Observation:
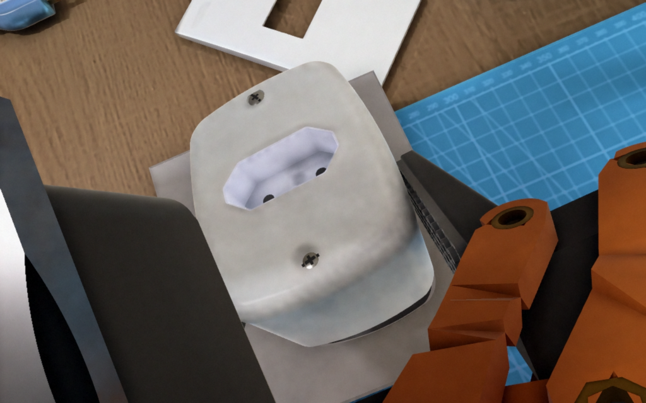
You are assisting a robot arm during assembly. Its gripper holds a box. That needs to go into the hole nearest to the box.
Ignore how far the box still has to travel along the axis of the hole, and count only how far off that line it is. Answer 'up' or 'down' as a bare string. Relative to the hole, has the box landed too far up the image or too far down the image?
down
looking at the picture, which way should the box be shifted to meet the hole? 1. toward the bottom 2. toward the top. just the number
2
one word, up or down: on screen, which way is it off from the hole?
down
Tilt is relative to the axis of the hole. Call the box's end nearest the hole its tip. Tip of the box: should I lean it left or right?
Left.
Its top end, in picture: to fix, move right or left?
right
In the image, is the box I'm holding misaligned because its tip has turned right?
Yes
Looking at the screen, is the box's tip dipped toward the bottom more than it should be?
Yes
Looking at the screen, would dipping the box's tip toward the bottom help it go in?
No
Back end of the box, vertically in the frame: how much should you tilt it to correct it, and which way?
14°, down
